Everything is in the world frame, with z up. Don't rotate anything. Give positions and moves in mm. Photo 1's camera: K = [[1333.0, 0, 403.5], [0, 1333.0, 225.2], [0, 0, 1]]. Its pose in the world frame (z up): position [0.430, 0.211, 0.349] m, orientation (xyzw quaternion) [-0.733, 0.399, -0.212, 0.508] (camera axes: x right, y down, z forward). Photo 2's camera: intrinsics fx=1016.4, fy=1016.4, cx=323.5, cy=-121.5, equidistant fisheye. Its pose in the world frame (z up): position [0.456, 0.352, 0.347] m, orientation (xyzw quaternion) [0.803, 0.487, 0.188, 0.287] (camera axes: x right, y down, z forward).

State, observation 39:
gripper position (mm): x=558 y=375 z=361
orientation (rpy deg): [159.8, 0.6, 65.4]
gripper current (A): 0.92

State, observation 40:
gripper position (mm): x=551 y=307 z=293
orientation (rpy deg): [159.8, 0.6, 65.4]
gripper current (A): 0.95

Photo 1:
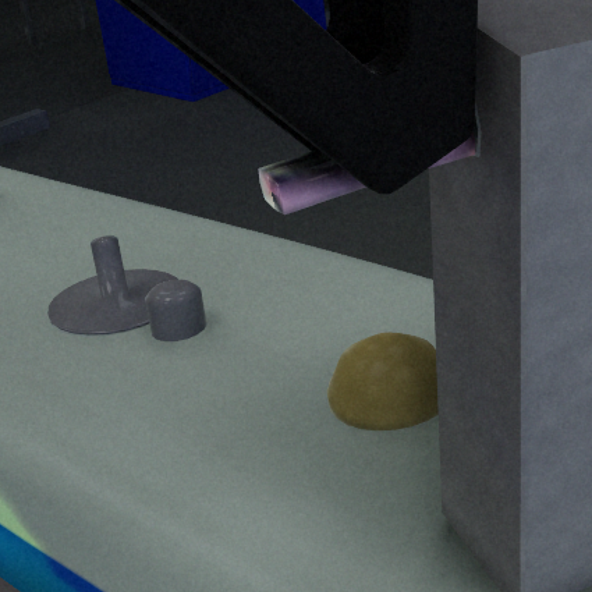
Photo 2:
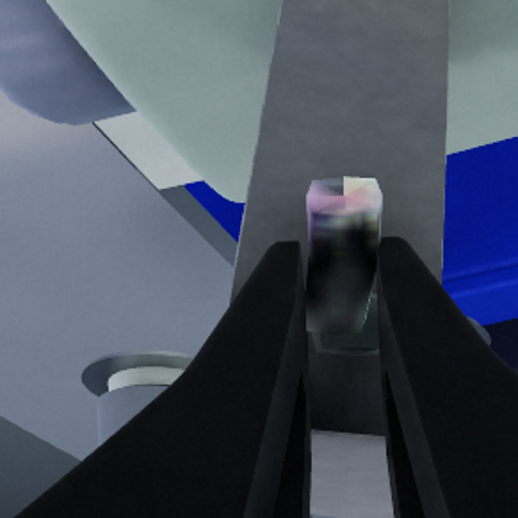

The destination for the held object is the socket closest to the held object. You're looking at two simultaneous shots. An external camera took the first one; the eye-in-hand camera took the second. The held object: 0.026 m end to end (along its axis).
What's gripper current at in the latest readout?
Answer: 0.95 A

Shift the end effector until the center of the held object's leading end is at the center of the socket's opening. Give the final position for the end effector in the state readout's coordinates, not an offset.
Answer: x=553 y=309 z=293

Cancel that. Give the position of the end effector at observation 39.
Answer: x=558 y=375 z=361
